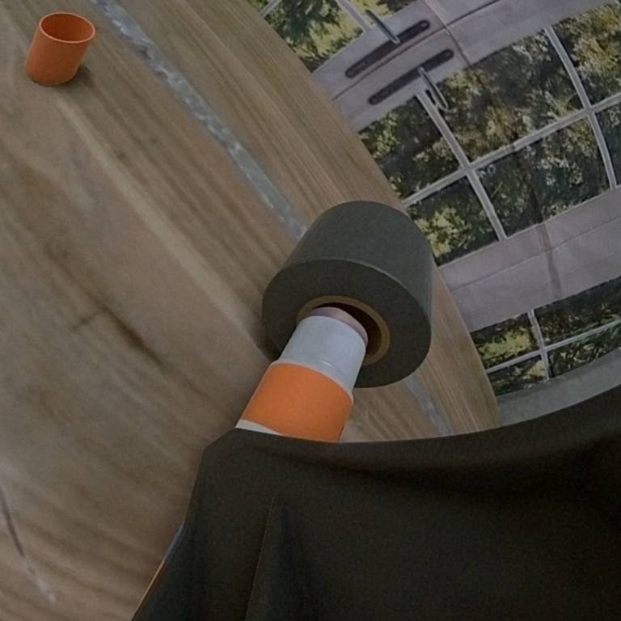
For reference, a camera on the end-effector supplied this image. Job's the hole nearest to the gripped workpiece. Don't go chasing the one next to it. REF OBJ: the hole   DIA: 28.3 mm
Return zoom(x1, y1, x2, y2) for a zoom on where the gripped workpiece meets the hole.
zoom(210, 240, 420, 450)
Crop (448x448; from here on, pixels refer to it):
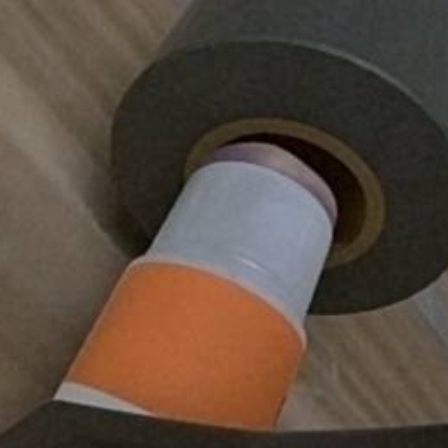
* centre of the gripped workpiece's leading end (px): (269, 188)
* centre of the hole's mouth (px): (281, 201)
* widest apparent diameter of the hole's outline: 172 px
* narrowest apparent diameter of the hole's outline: 119 px
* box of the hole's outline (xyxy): [200, 132, 367, 259]
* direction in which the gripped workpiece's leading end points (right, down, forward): [0.37, -0.70, 0.61]
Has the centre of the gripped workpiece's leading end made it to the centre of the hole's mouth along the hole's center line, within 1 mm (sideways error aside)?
yes
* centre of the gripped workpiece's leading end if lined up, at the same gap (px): (280, 205)
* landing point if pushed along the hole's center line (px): (271, 184)
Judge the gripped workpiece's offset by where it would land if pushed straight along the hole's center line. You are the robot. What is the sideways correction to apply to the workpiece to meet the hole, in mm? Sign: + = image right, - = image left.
+2.6 mm
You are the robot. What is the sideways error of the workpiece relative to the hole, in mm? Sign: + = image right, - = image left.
-2.6 mm
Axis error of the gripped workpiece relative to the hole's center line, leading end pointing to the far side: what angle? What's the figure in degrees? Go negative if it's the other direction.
-7
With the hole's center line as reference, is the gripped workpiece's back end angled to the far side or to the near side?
far side
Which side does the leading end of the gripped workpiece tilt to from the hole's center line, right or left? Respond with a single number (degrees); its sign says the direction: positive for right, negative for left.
3
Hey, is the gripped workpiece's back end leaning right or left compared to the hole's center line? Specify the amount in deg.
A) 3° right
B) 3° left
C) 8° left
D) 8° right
B
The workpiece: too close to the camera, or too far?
Too close
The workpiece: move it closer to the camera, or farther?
Farther
